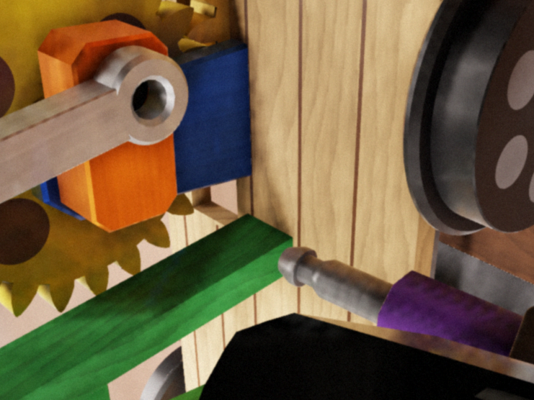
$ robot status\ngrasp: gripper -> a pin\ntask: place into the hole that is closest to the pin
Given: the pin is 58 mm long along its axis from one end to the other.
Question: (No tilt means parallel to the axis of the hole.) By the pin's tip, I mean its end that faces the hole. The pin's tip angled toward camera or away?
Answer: toward
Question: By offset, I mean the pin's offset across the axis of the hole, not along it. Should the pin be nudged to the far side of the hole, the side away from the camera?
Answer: No
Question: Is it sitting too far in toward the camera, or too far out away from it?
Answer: Too far out away from it
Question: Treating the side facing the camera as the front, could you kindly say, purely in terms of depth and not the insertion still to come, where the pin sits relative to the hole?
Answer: Behind it
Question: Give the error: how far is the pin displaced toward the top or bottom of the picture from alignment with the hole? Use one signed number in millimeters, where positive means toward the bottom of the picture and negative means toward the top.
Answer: +13.1 mm
